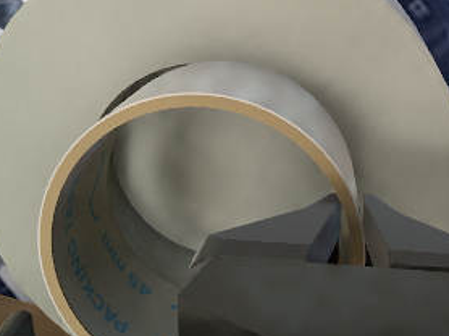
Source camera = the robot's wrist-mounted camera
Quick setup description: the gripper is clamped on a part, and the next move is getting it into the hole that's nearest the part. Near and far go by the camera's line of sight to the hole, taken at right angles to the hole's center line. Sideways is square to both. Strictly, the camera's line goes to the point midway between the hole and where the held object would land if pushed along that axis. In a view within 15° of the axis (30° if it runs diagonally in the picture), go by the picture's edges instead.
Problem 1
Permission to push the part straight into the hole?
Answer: No. Swing the part's rear end 5° to the far side, pivoting on its leading end. Move the part 4.7 mm left and 4.6 mm to the far side. Then slide it straight in.
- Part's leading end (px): (224, 189)
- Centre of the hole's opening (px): (209, 186)
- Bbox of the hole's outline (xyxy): [85, 63, 337, 296]
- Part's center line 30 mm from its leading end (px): (208, 228)
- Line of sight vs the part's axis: 22°
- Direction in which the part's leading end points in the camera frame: [0.06, -0.21, 0.98]
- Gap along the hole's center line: 6.4 mm
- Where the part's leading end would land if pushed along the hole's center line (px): (227, 180)
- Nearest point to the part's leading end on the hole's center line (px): (205, 195)
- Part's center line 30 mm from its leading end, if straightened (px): (205, 237)
